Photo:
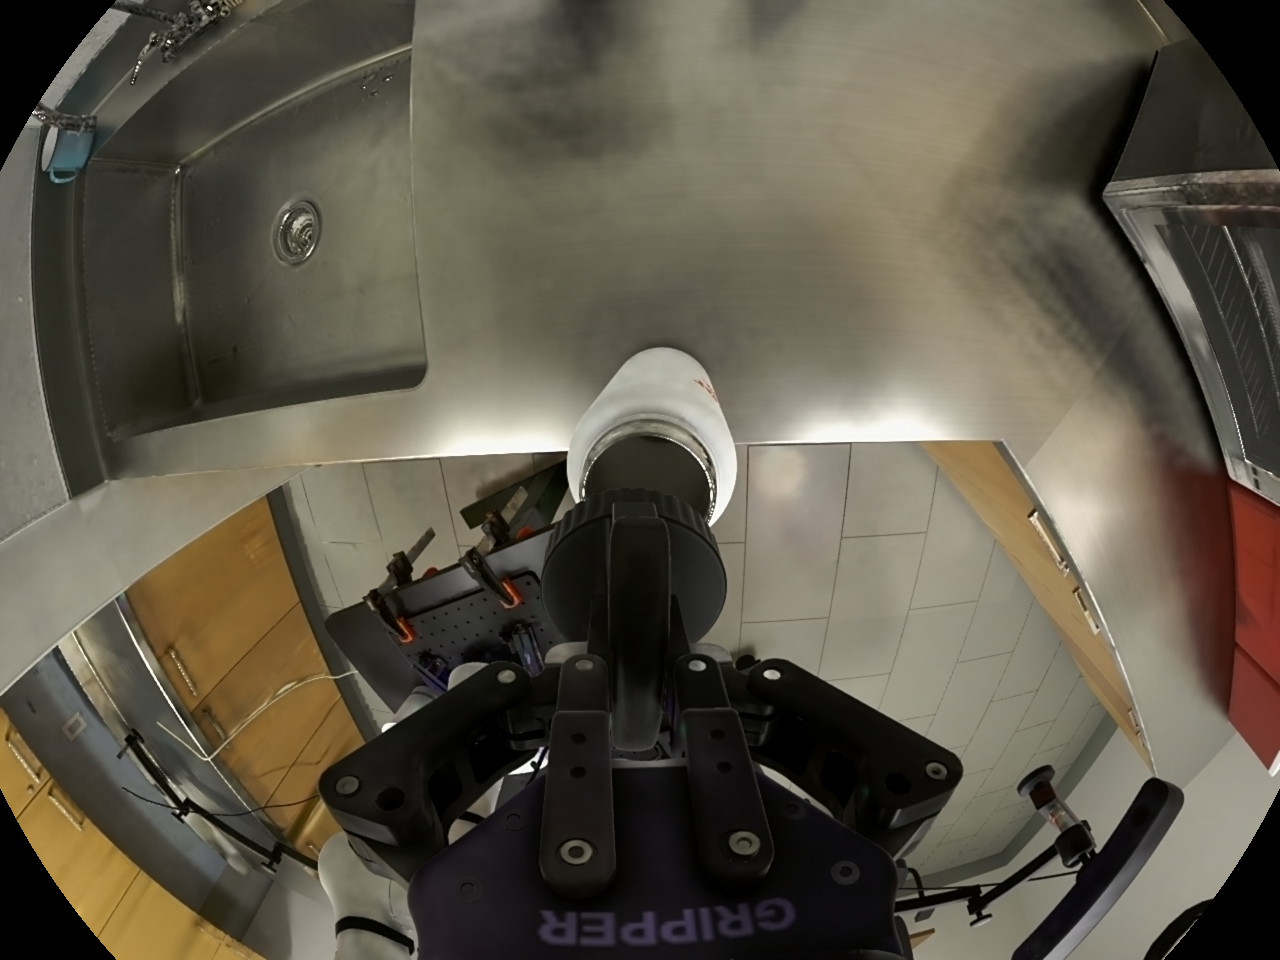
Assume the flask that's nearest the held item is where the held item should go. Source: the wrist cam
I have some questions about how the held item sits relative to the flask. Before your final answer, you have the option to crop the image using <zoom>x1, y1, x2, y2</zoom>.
<zoom>360, 240, 840, 720</zoom>
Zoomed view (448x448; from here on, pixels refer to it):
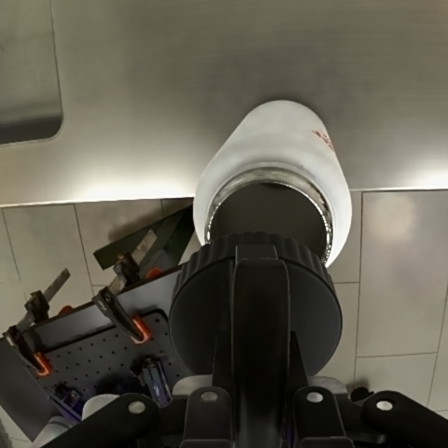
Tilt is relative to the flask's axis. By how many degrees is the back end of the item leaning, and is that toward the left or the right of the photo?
5°, toward the right.
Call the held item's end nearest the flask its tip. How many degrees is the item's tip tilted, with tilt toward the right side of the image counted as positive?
-5°
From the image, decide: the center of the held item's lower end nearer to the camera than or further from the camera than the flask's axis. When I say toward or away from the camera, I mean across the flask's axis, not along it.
Further
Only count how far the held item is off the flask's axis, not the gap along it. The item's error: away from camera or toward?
Away from the camera.
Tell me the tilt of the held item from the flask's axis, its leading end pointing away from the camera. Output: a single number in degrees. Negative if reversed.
0
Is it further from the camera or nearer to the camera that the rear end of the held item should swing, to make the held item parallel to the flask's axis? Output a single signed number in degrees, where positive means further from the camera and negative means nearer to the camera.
0
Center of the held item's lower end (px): [254, 303]
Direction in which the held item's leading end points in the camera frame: [-0.02, -0.38, 0.93]
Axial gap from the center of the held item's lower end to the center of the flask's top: 36.6 mm
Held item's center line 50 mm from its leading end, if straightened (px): [240, 379]
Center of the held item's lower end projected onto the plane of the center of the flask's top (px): [260, 265]
